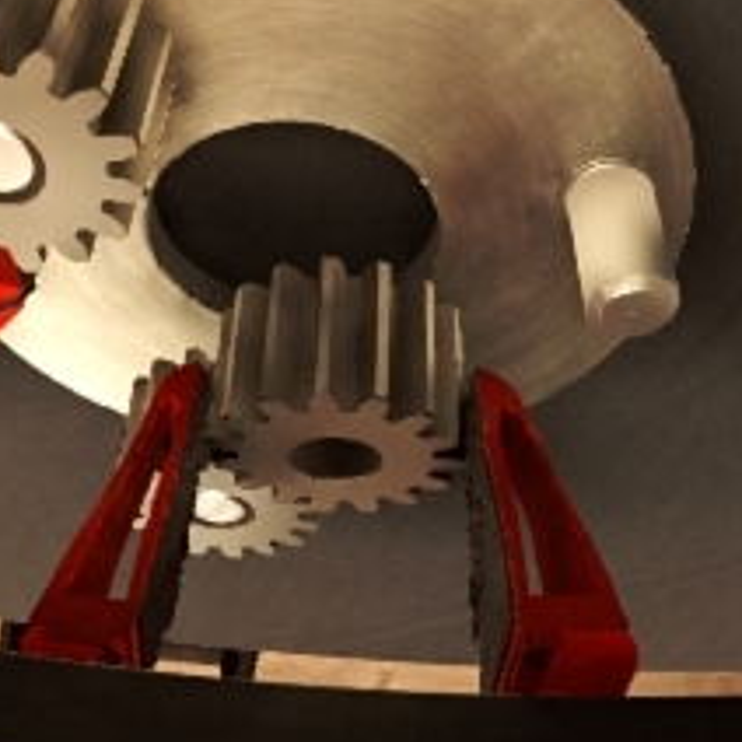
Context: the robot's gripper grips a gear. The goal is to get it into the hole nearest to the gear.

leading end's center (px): (342, 331)
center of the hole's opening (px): (292, 237)
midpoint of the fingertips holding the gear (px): (341, 369)
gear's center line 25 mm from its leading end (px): (335, 457)
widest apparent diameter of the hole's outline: 295 px
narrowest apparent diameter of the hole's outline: 206 px
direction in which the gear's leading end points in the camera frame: [0.07, -0.82, 0.56]
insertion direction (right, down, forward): [0.06, -0.78, 0.62]
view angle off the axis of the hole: 46°
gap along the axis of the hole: 9 mm
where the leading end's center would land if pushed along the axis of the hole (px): (343, 294)
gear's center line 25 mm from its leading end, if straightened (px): (337, 451)
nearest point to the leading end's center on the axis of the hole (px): (289, 274)
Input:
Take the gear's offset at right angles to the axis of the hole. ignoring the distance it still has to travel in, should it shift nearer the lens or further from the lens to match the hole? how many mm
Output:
nearer the lens, 14 mm
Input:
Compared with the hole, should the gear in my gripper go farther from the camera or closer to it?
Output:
It should go closer to the camera.
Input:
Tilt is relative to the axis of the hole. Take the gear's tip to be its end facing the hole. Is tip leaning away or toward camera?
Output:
toward
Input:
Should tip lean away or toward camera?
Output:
away
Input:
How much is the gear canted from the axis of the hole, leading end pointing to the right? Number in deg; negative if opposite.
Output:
0
